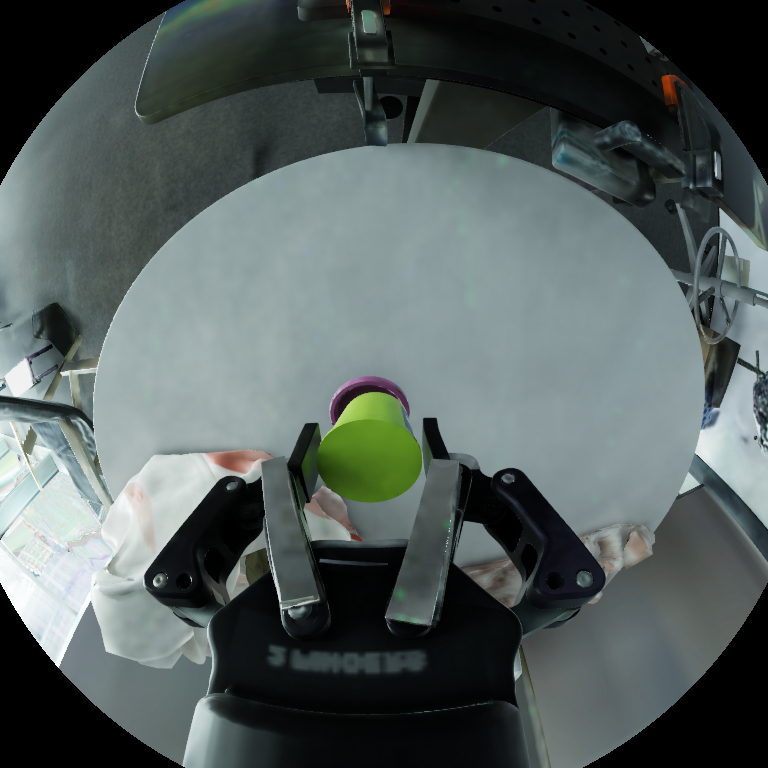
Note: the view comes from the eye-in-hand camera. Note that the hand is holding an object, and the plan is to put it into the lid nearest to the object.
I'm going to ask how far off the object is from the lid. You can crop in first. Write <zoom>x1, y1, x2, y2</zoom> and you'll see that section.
<zoom>290, 340, 460, 510</zoom>
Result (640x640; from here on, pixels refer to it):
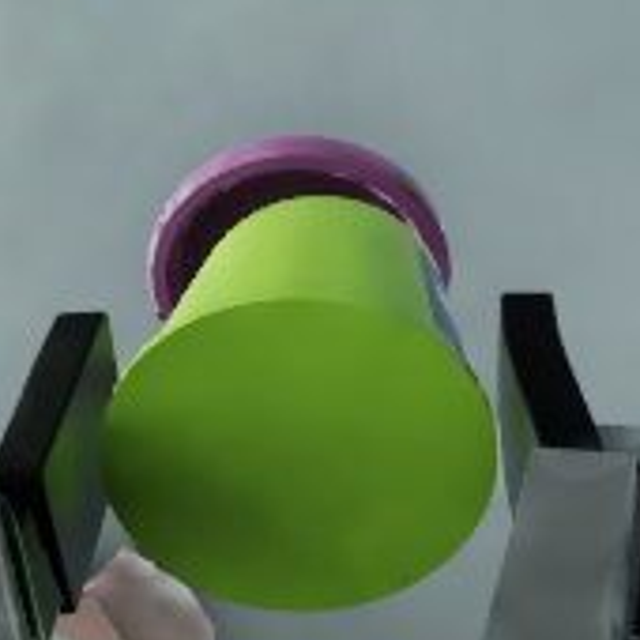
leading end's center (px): [321, 301]
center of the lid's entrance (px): [298, 281]
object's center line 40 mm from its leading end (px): [312, 437]
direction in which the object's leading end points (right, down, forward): [0.00, -0.31, 0.95]
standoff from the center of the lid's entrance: 13.1 mm
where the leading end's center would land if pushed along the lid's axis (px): [322, 260]

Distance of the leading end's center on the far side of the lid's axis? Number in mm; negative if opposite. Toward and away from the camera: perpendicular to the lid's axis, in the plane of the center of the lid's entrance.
-4.3

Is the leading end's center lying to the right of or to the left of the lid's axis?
right

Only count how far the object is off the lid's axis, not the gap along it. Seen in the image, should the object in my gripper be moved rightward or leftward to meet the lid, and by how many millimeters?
Leftward, 3.8 mm

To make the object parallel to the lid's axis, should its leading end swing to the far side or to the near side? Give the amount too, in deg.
near side, 6°
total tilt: 6°
